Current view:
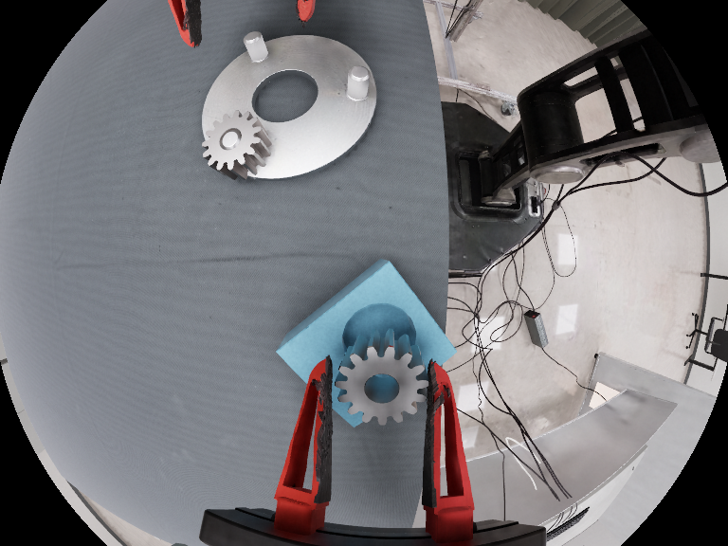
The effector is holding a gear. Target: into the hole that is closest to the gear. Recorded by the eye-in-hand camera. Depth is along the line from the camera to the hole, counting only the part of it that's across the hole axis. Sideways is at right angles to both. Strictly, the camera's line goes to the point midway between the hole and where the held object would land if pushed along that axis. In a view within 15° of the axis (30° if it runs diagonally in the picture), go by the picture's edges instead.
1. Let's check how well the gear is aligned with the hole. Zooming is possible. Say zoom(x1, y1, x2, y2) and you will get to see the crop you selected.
zoom(310, 260, 480, 430)
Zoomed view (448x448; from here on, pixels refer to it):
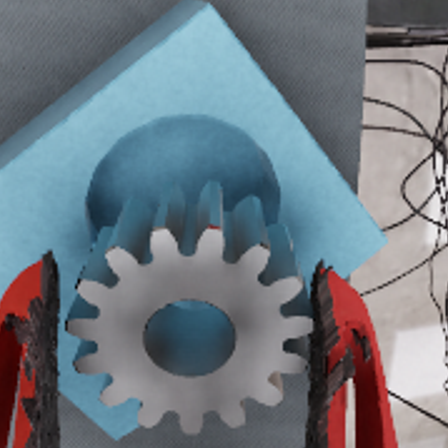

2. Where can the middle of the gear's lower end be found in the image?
[194, 277]

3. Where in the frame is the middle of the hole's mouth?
[184, 210]

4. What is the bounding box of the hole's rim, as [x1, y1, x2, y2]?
[84, 114, 279, 297]

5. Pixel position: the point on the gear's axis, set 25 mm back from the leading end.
[189, 337]

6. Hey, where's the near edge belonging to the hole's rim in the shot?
[150, 120]

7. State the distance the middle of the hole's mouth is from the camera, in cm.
15.3 cm

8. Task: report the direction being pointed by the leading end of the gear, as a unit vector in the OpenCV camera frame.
[0.10, -0.08, 0.99]

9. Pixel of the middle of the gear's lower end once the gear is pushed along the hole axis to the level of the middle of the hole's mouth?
[182, 244]

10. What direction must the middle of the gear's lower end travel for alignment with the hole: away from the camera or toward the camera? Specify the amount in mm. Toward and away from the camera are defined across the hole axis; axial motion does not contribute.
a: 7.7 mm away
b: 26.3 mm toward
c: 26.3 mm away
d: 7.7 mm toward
d

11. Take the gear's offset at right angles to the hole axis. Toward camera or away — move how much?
7.7 mm toward the camera.

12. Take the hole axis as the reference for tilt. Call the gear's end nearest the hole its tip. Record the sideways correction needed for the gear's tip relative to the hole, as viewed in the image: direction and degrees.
Left, 9.5°

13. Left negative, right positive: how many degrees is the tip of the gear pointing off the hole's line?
9.5°

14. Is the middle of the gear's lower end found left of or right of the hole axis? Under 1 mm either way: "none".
Left

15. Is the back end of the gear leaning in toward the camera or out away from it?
toward

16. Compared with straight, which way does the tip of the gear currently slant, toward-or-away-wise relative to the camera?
Away from the camera
